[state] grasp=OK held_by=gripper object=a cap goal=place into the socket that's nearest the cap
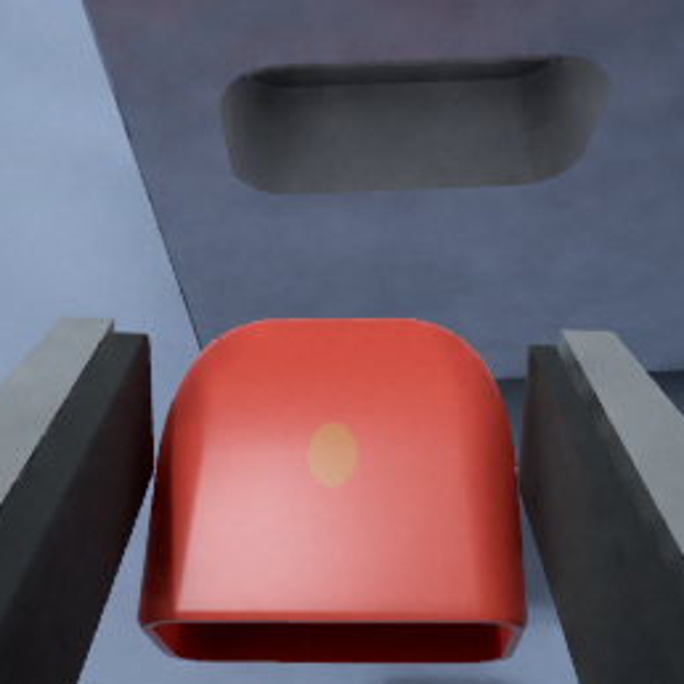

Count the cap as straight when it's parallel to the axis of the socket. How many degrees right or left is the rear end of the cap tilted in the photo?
3° left.

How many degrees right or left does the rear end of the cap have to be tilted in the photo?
3° right.

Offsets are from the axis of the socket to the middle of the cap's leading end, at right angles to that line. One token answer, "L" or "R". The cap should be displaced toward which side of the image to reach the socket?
R

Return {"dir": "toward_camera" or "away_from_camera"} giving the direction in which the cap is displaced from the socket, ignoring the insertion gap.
{"dir": "away_from_camera"}

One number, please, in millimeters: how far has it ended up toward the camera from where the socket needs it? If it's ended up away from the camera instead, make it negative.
-4.6 mm

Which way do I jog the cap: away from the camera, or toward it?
toward

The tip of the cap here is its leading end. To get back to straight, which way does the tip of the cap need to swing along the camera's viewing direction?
Toward the camera

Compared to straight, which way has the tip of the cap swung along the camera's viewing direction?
Away from the camera

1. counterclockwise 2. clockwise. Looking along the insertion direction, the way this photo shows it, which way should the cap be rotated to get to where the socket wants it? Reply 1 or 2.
2

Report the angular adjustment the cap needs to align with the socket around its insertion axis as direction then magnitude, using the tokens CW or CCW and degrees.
CW 3

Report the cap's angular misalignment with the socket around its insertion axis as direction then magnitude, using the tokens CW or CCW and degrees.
CCW 3

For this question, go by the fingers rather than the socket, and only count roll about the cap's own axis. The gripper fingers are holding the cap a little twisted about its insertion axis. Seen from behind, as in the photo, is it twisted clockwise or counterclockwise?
Counterclockwise

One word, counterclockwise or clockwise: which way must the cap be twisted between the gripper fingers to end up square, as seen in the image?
clockwise
